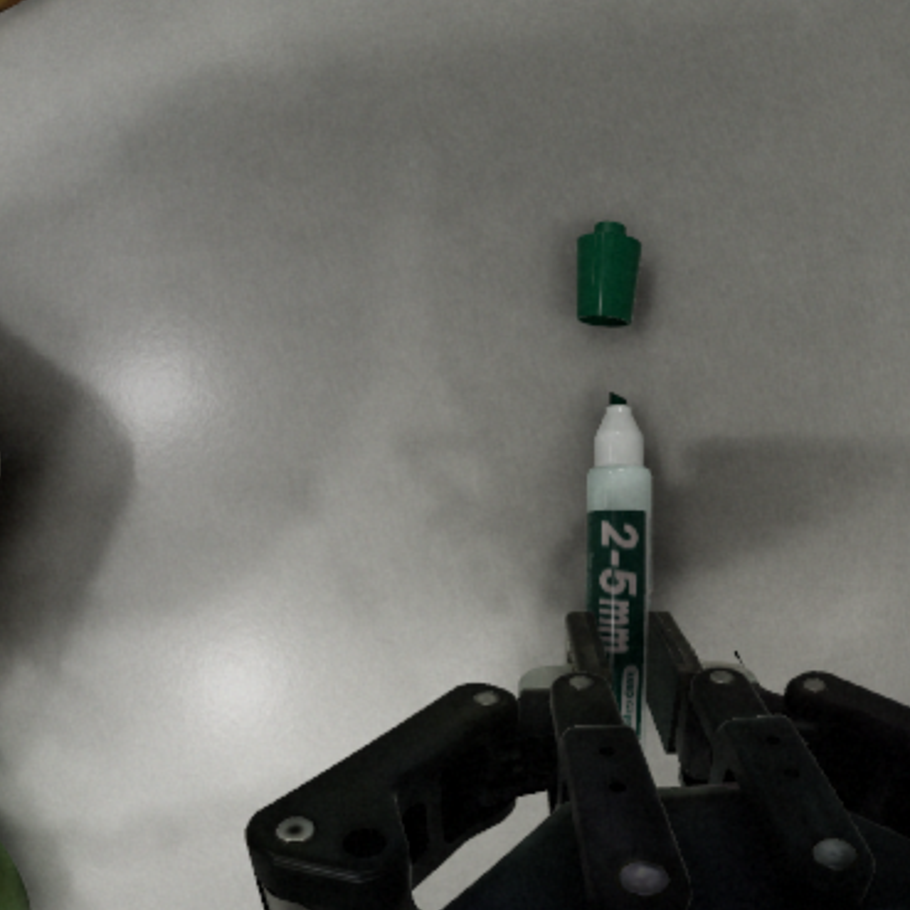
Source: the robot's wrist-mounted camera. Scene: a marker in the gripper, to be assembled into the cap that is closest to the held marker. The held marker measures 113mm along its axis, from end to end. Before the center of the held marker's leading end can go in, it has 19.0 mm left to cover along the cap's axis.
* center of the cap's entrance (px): (603, 321)
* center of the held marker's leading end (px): (614, 391)
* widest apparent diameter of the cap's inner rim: 49 px
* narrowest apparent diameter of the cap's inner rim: 10 px
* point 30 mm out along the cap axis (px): (594, 429)
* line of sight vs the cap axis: 78.2 deg
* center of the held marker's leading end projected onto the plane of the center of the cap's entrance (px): (620, 324)
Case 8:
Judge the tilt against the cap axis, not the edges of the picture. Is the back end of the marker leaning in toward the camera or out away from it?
toward
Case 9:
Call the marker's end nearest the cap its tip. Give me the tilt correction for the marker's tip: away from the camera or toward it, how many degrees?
Toward the camera, 10.3°
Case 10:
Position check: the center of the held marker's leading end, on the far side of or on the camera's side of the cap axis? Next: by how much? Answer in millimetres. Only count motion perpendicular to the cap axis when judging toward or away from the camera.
Hard to tell from this view: probably between 7.0 mm to the camera's side and 8.0 mm to the far side. A closer look or another angle would help.
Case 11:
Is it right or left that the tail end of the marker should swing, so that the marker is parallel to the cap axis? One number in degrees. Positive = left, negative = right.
5.8
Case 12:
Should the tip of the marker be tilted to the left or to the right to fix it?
The tip should be tilted to the right.
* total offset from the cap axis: 5.0 mm
